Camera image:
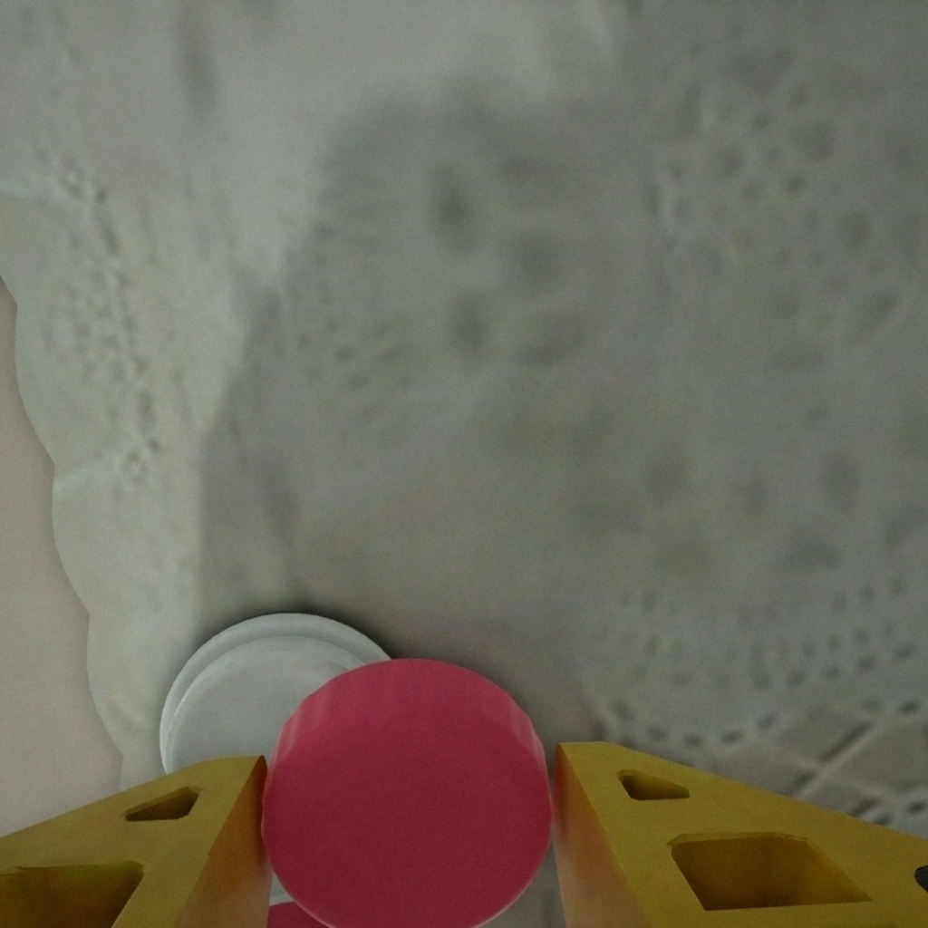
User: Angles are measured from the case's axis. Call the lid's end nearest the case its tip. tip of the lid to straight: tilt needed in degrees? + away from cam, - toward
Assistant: +7°
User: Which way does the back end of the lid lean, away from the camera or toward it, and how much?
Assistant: Away from the camera, 7 degrees.
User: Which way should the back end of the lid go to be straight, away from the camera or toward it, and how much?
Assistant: Toward the camera, 7 degrees.
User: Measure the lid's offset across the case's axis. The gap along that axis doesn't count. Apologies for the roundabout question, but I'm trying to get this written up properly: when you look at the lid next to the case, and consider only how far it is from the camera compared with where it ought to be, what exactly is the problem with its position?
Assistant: It's too close to the camera
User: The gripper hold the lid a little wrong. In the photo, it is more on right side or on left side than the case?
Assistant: Right side
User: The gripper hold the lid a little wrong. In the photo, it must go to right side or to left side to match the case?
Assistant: Left side
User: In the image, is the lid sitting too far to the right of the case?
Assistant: Yes
